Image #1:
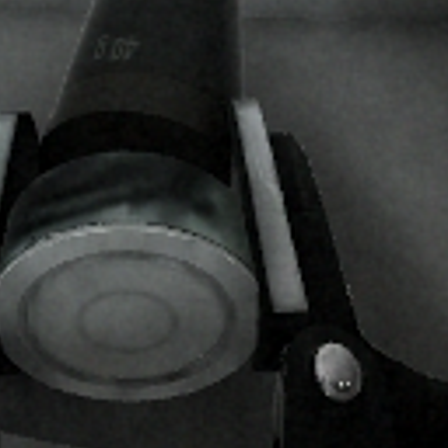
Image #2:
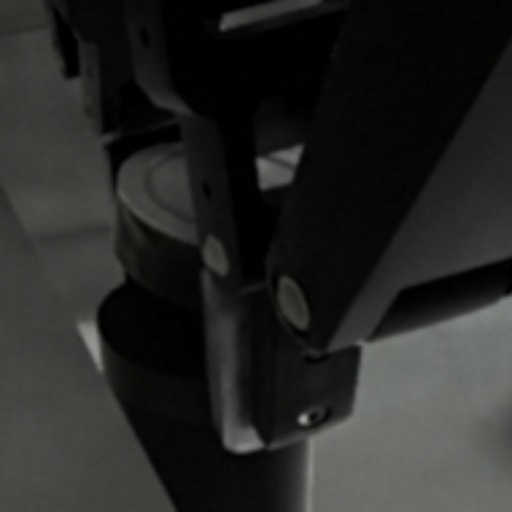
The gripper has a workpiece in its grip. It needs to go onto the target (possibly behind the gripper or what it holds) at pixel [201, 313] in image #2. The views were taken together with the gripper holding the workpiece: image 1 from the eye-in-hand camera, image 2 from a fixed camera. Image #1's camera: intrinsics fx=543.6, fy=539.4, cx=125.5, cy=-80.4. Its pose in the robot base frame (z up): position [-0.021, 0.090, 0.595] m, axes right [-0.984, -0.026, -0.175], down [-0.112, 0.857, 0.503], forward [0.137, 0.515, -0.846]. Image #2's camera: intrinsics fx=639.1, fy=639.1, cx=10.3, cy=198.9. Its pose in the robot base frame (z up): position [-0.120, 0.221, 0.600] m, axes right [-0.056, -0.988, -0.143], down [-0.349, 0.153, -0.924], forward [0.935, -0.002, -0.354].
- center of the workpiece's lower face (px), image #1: (127, 240)
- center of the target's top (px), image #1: (138, 182)
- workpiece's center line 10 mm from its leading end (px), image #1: (127, 303)
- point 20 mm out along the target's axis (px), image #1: (118, 295)
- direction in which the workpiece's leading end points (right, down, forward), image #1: [0.01, -0.40, 0.92]
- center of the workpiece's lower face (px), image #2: (221, 247)
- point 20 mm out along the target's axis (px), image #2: (197, 218)
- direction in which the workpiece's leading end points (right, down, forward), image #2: [0.00, 0.87, 0.50]
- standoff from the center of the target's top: 13.5 mm
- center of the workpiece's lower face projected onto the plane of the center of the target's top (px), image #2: (223, 311)
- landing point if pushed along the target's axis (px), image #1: (140, 169)

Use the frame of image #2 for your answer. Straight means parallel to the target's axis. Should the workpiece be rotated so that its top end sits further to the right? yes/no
no

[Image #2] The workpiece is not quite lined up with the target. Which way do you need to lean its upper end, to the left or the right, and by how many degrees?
To the left, 10°

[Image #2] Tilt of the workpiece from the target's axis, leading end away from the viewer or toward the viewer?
away

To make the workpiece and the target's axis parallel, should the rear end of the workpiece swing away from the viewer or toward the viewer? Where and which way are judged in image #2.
away

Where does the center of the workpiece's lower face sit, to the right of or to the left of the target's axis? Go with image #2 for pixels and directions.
right

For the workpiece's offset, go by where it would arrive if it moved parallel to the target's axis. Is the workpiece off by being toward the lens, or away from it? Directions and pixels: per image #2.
Away from the lens, 1.2 mm.
